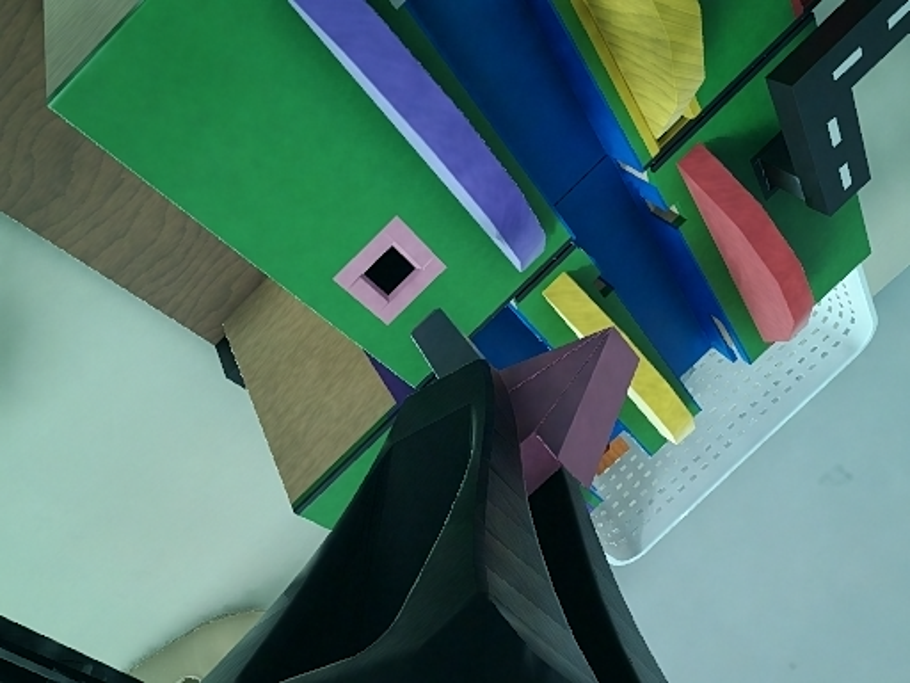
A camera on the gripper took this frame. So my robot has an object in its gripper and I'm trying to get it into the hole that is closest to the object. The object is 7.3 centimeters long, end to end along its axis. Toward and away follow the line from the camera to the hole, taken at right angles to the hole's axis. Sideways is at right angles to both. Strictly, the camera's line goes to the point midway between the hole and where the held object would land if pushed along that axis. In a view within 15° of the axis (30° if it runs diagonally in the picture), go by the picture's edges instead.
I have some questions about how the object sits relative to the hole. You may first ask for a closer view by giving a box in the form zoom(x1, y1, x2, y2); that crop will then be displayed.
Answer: zoom(310, 210, 510, 410)
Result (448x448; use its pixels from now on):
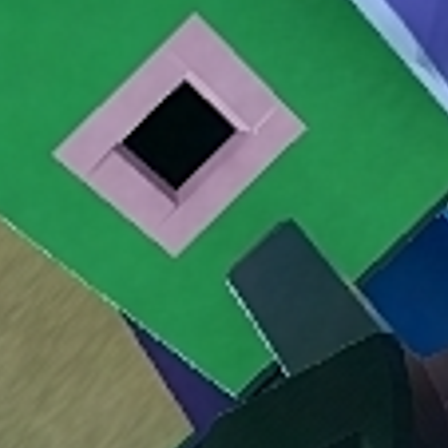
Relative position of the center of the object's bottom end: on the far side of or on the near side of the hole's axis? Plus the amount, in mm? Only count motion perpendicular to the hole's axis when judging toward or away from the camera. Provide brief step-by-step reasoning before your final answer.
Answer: Leading end at (276, 264), hole at (184, 140)
Gap along the axis ≈ 25.7 mm
Pushed straight in, it lands at (192, 159)
Its miss has a component of 19.4 px to the far side
Scale that way ≈ 6.55 px/mm
Offset = 19.4 / 6.55 = 3.0 mm
Answer: Far side, 3.0 mm
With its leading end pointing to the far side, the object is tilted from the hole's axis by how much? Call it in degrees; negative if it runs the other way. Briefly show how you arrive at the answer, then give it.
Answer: Leading end at (276, 264)
20 mm back along its center line: (329, 335)
If it were straight, that would be at (356, 362)
The difference has a component of 33.6 px to the near side
At about 6.86 px/mm, that's 33.6 / 6.86 = 4.9 mm
Its rear end leans asin(4.9 / 20) = 14° that way, so its leading end points to the far side
Answer: 14
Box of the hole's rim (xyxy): [116, 75, 249, 202]
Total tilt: 14°
